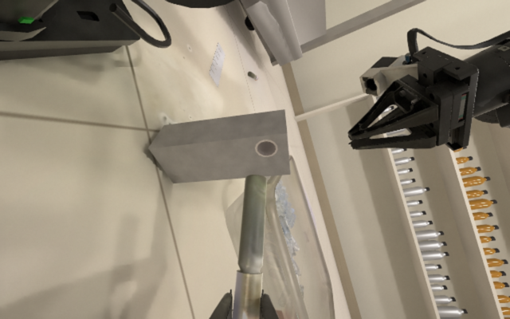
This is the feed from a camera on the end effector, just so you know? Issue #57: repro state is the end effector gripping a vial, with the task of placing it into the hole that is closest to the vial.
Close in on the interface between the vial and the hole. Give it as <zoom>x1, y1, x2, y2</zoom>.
<zoom>160, 90, 350, 280</zoom>
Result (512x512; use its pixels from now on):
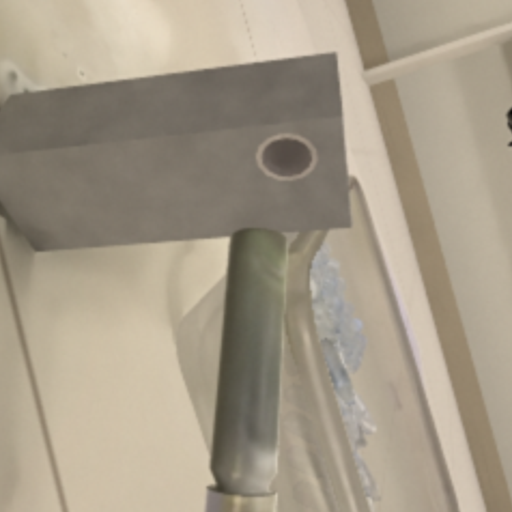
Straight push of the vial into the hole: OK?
Not yet. Tilt the vial's back end 25 degrees toward the camera, pivoting on its leading end. Move the vial 6.5 mm right and 4.5 mm away from the camera. Then guide it straight in.
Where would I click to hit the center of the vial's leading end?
[259, 235]
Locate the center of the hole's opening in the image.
[286, 158]
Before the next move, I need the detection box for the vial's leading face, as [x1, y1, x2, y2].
[230, 226, 287, 243]
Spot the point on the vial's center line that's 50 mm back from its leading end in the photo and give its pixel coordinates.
[243, 458]
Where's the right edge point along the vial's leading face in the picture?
[288, 237]
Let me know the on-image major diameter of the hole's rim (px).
51 px
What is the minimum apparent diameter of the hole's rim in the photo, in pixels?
38 px
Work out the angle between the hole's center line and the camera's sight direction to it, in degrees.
40 degrees
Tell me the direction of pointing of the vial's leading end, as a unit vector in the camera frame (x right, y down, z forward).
[0.07, -0.93, 0.36]
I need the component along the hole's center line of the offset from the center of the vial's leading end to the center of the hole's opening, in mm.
35.5 mm
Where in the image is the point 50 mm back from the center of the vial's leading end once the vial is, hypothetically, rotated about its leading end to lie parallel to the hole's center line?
[245, 442]
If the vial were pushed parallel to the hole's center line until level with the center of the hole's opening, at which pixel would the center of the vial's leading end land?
[265, 145]
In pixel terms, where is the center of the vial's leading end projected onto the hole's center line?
[284, 248]
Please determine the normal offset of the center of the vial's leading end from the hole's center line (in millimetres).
8.0 mm
